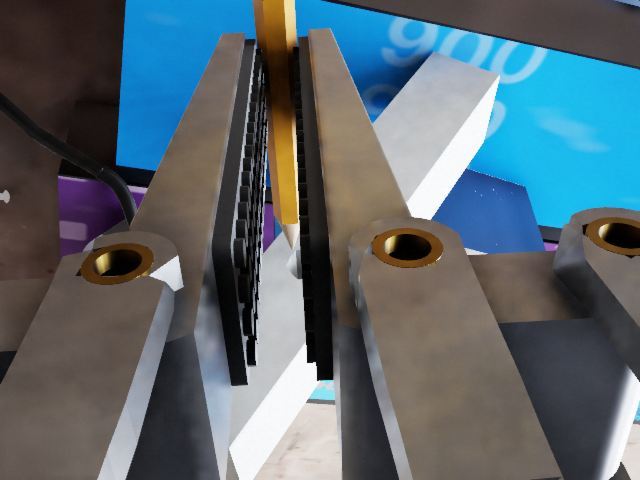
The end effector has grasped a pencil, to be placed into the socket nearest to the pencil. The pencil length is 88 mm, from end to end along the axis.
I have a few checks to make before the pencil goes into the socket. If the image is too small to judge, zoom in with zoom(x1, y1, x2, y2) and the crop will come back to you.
zoom(220, 170, 360, 310)
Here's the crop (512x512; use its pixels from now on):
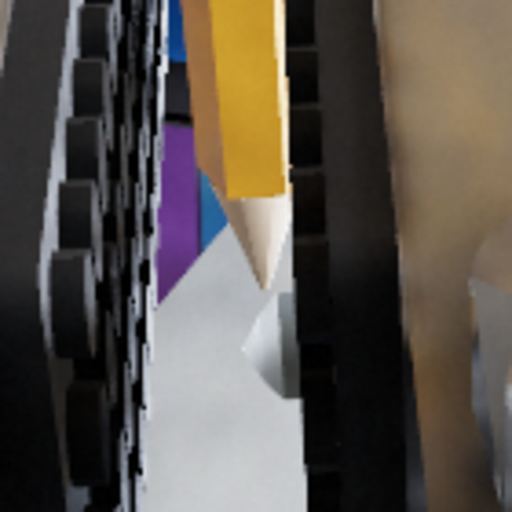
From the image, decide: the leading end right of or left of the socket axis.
Left
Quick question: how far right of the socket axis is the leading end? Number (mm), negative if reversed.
-3.4
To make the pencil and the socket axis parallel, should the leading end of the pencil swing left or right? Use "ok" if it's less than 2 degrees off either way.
ok
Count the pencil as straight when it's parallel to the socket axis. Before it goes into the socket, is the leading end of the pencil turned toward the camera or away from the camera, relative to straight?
toward
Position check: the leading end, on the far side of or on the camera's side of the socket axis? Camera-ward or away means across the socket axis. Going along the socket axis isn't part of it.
Far side
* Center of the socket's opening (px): [317, 344]
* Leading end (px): [264, 288]
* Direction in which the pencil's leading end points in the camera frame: [0.02, 0.69, 0.72]
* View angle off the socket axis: 35 degrees
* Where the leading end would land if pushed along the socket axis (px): [266, 305]
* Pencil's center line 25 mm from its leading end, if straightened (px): [245, 44]
